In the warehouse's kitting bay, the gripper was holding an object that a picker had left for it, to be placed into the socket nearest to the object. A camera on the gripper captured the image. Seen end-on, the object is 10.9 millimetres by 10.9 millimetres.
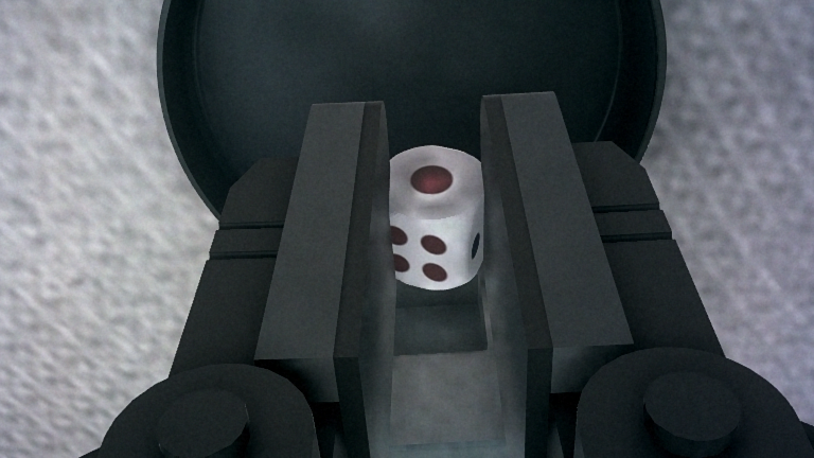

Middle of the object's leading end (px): [434, 252]
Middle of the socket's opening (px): [435, 313]
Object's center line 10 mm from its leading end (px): [431, 186]
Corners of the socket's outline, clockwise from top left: [385, 279], [479, 273], [488, 350], [387, 356]
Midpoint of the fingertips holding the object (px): [437, 219]
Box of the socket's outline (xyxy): [385, 273, 488, 356]
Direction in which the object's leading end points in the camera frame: [0.05, 0.69, 0.72]
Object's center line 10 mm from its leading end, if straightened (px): [432, 187]
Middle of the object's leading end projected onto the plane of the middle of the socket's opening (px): [439, 356]
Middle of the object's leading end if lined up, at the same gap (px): [430, 208]
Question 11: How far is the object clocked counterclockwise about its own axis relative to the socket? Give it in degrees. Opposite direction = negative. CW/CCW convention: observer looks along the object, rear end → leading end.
-23
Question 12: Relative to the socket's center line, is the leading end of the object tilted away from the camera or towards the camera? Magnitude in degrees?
Towards, 1 degree
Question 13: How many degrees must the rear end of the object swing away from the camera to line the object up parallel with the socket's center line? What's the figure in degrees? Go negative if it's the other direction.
-1
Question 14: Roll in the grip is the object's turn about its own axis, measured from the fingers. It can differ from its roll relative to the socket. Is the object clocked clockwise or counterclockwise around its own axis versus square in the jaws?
Clockwise
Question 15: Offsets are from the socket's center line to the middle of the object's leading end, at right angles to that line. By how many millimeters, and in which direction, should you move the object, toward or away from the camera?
6.9 mm away from the camera
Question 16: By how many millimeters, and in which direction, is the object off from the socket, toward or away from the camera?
6.9 mm toward the camera
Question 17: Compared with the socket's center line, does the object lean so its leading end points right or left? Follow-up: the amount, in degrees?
0 degrees
